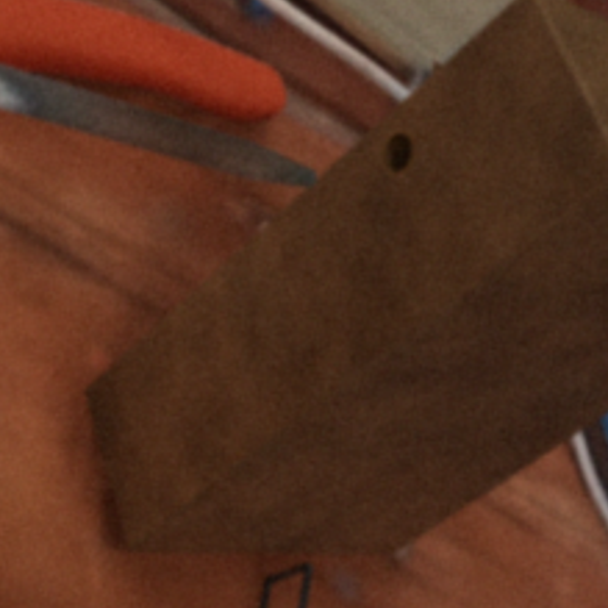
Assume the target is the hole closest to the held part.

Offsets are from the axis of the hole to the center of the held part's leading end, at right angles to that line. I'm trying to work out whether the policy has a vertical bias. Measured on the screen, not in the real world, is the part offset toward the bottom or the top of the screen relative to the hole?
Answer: Bottom

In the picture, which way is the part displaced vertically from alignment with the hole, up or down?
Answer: Down
